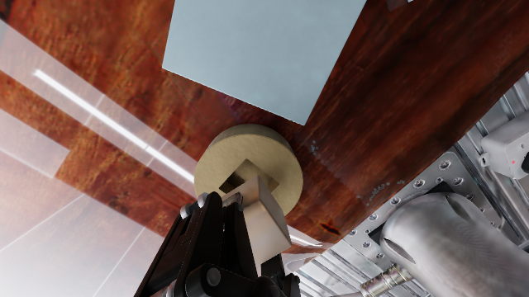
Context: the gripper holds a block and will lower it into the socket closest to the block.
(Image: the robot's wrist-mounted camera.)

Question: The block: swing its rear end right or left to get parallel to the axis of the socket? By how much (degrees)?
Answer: 0 degrees
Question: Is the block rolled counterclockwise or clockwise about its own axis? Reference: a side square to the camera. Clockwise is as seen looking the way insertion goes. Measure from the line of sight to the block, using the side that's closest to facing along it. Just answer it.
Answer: Counterclockwise
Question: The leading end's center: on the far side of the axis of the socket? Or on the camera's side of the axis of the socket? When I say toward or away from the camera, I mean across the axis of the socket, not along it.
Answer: Far side
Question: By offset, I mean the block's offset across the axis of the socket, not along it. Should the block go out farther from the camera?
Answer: No
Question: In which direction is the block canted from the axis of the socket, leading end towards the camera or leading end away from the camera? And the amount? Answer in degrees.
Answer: 9 degrees away
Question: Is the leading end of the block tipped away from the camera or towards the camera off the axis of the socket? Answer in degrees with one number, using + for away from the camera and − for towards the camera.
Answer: 9
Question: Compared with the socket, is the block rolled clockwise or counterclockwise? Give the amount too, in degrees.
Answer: 17 degrees clockwise
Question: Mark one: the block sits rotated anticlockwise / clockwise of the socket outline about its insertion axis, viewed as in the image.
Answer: clockwise
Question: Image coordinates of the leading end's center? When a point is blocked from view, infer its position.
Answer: [251, 204]
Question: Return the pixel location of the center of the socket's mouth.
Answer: [249, 186]
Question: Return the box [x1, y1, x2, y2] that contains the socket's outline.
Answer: [218, 157, 280, 211]
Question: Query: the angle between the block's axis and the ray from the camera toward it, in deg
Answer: 30
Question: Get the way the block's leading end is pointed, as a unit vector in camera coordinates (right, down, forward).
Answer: [-0.06, -0.22, 0.97]
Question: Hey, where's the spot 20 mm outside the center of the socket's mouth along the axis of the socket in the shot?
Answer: [248, 195]
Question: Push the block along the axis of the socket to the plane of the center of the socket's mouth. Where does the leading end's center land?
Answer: [251, 192]
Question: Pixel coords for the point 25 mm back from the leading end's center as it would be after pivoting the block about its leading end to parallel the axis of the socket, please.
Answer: [250, 220]
